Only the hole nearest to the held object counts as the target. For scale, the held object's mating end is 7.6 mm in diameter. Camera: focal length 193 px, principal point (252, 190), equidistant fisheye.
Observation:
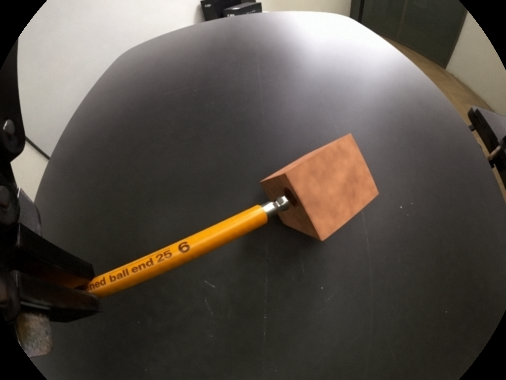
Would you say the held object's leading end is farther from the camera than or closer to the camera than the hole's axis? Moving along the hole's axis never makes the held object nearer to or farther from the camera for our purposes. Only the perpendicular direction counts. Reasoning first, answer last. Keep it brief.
Leading end at (286, 201), hole at (290, 197)
Gap along the axis ≈ 3.3 mm
Pushed straight in, it lands at (293, 196)
Its miss has a component of 2.6 px closer to the camera
Scale that way ≈ 0.72 px/mm
Offset = 2.6 / 0.72 = 3.6 mm
Final answer: closer

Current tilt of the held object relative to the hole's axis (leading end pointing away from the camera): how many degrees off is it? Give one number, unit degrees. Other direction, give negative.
14

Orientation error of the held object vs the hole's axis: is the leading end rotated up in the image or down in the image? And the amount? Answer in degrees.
down, 5°

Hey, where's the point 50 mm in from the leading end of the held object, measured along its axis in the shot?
(165, 259)

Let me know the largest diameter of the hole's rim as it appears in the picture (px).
25 px

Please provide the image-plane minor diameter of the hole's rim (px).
7 px

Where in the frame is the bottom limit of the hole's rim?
(297, 208)

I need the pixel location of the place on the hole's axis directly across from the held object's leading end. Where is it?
(284, 201)
